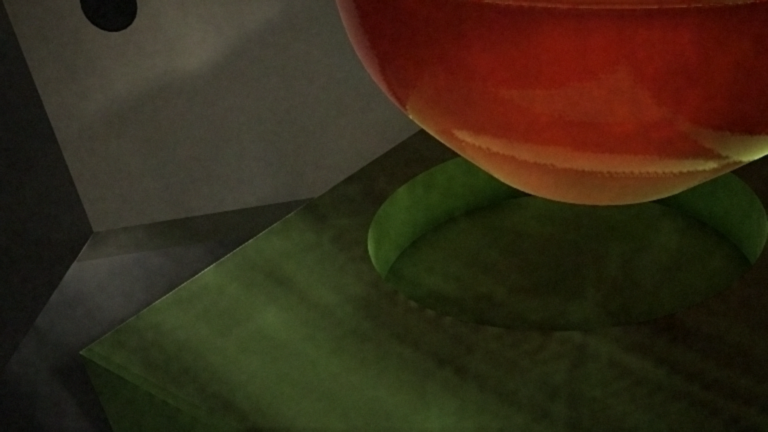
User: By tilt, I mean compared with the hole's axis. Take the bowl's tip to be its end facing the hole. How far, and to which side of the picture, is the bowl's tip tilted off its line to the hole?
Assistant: 5° to the left
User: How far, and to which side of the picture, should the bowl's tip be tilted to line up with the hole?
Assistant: 5° to the right
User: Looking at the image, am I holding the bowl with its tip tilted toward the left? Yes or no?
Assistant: Yes
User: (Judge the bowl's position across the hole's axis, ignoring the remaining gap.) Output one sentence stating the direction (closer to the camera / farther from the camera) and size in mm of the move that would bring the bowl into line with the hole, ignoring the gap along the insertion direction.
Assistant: Move it 4.7 mm closer to the camera.
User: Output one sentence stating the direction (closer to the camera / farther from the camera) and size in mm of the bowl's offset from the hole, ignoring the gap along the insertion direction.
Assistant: The bowl is 4.7 mm farther from the camera.
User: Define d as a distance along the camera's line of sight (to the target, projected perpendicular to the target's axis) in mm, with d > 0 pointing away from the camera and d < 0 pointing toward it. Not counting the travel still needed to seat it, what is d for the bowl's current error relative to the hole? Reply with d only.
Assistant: 4.7
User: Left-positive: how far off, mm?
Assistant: -7.9 mm
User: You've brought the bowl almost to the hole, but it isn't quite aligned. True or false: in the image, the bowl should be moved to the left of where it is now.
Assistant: True
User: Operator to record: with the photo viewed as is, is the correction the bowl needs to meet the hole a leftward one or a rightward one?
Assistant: Leftward
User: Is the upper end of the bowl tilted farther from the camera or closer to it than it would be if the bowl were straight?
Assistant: closer
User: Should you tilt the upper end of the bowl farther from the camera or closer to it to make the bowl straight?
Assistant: farther
